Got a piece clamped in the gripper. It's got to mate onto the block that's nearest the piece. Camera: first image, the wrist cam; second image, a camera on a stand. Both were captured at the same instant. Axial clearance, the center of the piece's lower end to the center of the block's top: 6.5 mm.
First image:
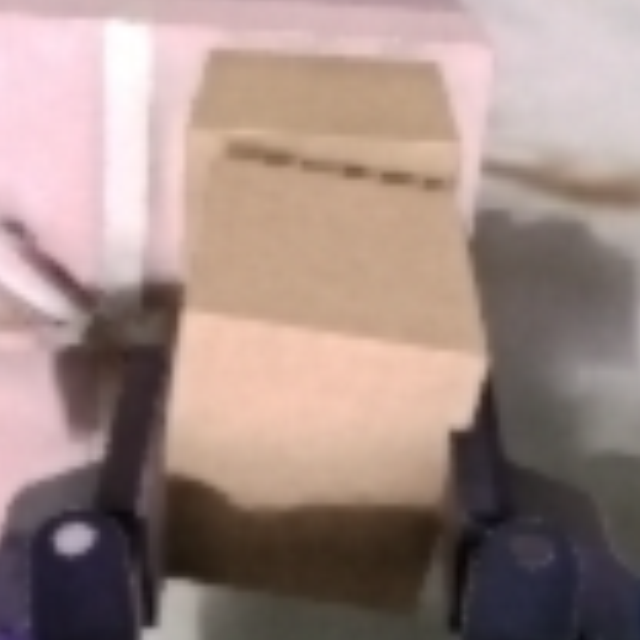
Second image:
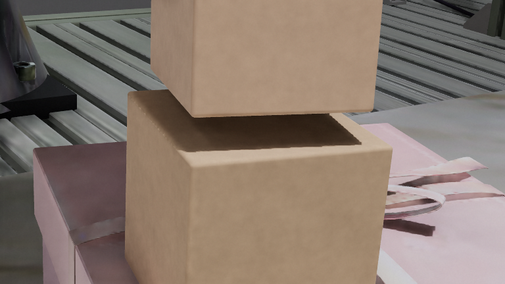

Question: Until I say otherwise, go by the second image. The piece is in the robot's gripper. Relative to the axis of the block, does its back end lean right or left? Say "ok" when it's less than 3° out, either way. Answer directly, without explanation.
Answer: ok
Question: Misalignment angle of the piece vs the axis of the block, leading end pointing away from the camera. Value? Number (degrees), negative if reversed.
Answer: -3
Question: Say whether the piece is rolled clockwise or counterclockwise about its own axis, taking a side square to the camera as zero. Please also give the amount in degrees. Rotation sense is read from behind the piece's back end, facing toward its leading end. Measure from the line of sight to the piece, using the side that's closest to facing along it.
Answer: 17° counterclockwise
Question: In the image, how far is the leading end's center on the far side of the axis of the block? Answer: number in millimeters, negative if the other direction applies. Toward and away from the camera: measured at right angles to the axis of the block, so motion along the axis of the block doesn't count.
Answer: +0.8
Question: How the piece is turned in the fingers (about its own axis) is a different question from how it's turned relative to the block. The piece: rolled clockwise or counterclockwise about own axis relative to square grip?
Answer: Clockwise
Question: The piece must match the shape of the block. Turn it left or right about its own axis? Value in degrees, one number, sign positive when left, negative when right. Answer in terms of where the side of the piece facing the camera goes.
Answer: -6
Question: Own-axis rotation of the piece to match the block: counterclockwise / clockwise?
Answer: Counterclockwise
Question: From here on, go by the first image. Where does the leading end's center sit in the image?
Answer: (312, 292)
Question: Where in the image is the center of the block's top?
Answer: (313, 271)
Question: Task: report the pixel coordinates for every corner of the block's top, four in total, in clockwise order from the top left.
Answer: (182, 127), (466, 145), (432, 402), (177, 385)
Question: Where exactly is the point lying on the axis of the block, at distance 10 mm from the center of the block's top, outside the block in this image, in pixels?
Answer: (313, 298)
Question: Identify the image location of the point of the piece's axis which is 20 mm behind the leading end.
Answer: (310, 358)
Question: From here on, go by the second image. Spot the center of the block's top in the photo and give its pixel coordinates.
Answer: (252, 116)
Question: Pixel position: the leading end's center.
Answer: (253, 89)
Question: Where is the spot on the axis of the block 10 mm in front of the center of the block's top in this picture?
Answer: (255, 76)
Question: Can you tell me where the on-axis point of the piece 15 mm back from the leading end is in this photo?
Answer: (256, 27)
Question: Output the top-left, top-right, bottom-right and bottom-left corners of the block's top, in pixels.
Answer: (125, 90), (297, 81), (396, 146), (190, 164)
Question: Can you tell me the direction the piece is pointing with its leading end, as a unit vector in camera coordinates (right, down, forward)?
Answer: [-0.05, 0.96, 0.28]
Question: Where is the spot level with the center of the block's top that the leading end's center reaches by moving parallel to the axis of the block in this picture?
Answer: (251, 115)
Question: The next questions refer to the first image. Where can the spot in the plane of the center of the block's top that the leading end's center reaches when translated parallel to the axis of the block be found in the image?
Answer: (312, 275)
